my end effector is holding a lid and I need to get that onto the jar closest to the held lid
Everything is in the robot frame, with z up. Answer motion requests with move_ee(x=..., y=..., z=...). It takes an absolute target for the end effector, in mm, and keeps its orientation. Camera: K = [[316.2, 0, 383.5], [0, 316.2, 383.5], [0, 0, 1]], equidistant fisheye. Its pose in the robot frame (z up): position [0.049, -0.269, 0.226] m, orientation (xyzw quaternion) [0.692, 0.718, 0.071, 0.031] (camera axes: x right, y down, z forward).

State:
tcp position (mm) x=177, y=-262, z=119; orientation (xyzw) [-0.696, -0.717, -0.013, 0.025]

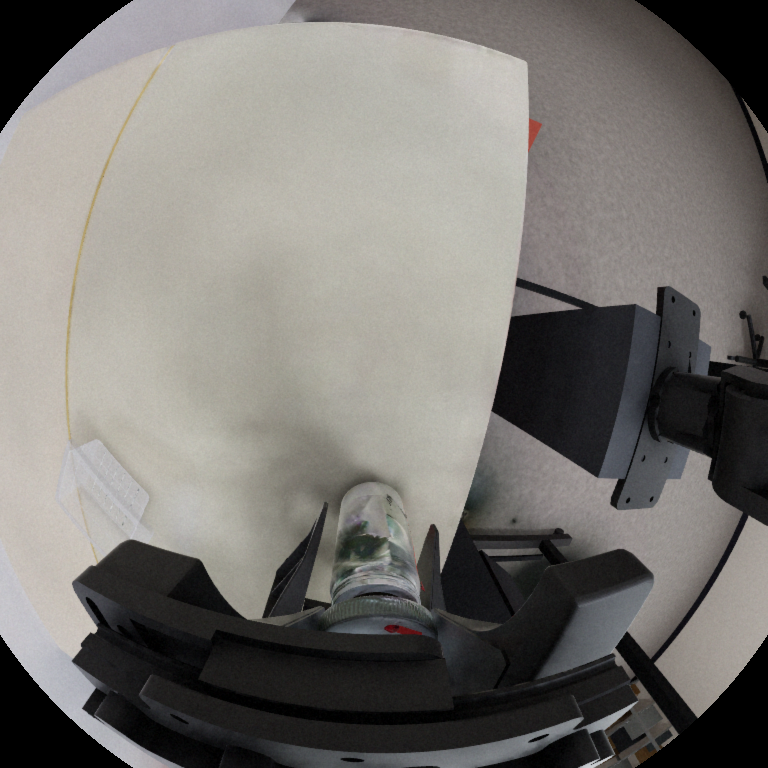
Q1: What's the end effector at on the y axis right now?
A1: -262
